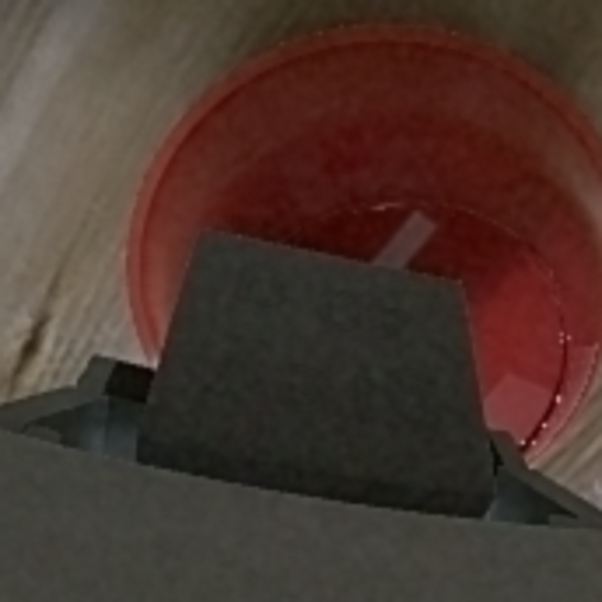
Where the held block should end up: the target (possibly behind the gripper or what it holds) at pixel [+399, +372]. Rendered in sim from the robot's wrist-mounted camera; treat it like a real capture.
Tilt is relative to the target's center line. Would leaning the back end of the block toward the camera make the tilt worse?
No
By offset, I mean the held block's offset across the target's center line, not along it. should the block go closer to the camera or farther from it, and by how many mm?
farther from the camera, 19.9 mm
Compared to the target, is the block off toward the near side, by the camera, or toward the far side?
Toward the near side, 19.9 mm.
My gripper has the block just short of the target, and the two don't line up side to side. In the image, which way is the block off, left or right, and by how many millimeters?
Left, 21.4 mm
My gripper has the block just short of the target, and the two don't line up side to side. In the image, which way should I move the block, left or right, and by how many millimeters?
Right, 21.4 mm
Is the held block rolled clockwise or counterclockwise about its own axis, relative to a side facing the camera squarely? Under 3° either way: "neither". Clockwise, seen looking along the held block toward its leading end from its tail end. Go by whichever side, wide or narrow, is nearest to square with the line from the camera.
clockwise
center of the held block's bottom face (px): (305, 351)
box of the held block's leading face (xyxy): [171, 225, 463, 449]
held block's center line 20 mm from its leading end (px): (299, 420)
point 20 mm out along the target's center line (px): (406, 414)
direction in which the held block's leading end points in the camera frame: [0.02, -0.52, 0.85]
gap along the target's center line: 23.0 mm
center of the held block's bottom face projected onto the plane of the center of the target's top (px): (307, 306)
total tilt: 15°
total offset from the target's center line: 29.2 mm
